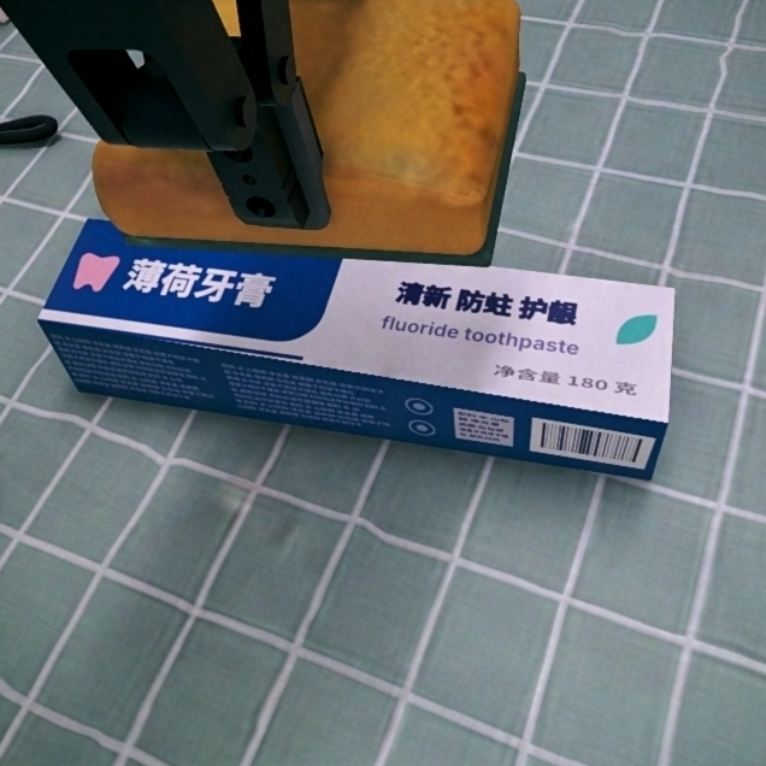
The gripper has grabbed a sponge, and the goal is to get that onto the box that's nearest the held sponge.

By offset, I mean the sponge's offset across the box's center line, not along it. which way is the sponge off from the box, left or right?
right
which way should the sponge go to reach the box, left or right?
left
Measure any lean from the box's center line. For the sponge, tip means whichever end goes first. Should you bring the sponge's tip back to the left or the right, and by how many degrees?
The left, 2°
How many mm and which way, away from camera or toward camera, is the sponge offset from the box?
5.2 mm toward the camera.
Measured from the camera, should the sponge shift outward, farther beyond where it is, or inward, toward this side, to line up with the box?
Outward
